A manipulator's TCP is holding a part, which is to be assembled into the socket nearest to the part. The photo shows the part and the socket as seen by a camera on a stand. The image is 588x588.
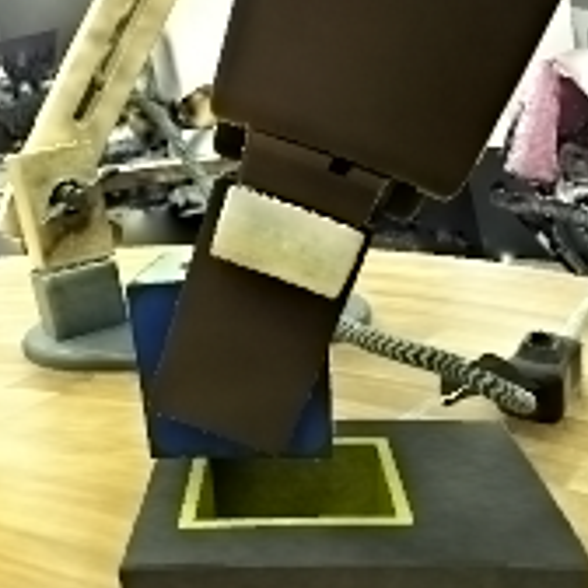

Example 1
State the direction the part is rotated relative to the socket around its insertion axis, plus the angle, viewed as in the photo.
clockwise, 4°

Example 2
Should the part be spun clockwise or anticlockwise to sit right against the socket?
anticlockwise

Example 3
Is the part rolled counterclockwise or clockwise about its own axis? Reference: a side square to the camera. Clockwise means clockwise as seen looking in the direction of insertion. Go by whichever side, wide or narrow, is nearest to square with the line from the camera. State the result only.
clockwise

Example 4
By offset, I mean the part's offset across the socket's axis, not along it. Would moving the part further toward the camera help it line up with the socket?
Yes

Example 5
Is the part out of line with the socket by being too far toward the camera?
No

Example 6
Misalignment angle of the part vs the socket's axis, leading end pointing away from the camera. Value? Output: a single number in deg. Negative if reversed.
1

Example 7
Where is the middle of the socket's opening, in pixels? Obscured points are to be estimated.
(293, 477)

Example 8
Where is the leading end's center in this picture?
(248, 425)

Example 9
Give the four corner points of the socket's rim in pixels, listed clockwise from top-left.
(208, 447), (375, 442), (397, 517), (193, 521)

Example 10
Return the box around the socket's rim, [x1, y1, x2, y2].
[193, 442, 397, 521]

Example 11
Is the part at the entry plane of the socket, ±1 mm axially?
no

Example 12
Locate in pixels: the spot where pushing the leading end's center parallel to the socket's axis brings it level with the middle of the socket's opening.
(252, 467)
